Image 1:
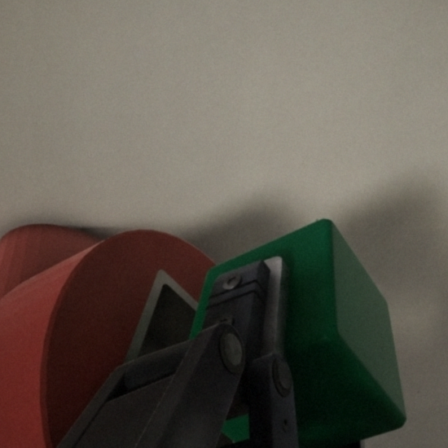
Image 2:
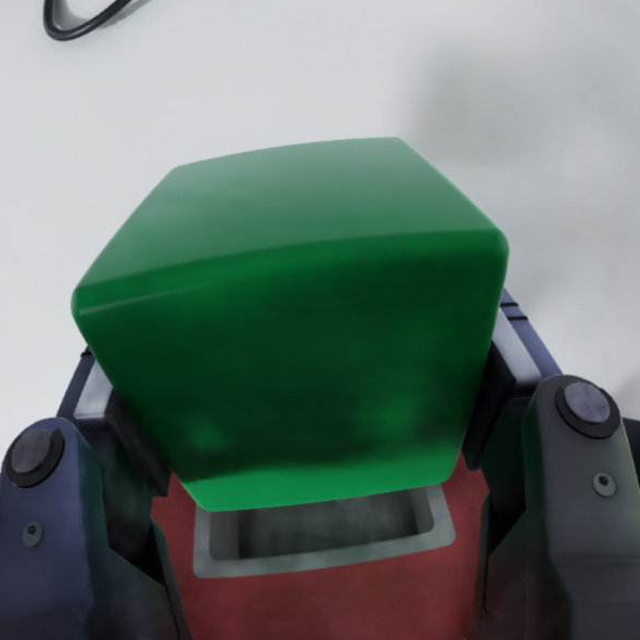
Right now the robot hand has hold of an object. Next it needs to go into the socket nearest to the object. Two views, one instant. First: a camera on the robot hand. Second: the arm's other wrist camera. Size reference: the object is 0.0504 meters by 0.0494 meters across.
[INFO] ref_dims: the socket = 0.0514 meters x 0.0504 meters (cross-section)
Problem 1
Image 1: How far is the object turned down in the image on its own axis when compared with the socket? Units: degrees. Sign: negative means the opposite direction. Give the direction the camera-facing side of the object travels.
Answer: -1
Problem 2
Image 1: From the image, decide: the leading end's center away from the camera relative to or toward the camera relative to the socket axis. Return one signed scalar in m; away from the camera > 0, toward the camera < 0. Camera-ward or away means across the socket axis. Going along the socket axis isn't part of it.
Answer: 0.0051
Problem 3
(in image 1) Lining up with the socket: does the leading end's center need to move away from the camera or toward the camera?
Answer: Toward
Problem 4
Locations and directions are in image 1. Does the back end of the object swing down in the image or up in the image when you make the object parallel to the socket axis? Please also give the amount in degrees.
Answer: 0 deg
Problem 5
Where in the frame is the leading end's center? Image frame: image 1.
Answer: (234, 364)
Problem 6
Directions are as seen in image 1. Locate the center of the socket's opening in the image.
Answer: (193, 381)
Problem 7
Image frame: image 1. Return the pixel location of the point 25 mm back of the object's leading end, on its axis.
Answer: (297, 340)
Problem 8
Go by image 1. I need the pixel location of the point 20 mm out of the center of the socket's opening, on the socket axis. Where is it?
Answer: (242, 362)
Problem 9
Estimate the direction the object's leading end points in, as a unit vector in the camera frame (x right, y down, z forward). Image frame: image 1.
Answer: [-0.88, 0.41, 0.24]
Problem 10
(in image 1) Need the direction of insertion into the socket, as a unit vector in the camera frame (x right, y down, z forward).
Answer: [-0.88, 0.42, 0.24]
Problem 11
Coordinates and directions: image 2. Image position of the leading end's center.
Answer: (316, 403)
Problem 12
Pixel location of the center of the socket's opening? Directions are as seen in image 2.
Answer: (310, 452)
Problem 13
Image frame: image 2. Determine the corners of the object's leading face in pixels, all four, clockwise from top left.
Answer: (222, 345), (399, 322), (453, 484), (202, 515)
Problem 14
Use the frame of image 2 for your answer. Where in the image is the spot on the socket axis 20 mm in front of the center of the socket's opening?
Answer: (297, 400)
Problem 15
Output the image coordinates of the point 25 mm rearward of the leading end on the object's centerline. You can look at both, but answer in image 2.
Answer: (301, 314)
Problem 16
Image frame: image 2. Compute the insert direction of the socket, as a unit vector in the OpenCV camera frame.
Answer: [0.06, 0.70, 0.71]
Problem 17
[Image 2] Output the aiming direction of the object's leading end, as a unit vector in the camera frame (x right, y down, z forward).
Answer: [0.05, 0.70, 0.71]
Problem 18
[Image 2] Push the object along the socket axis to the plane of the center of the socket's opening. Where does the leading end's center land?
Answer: (323, 438)
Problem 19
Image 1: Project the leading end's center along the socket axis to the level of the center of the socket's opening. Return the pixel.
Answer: (201, 377)
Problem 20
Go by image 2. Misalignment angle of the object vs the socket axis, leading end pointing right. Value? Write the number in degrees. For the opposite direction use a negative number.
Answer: -1
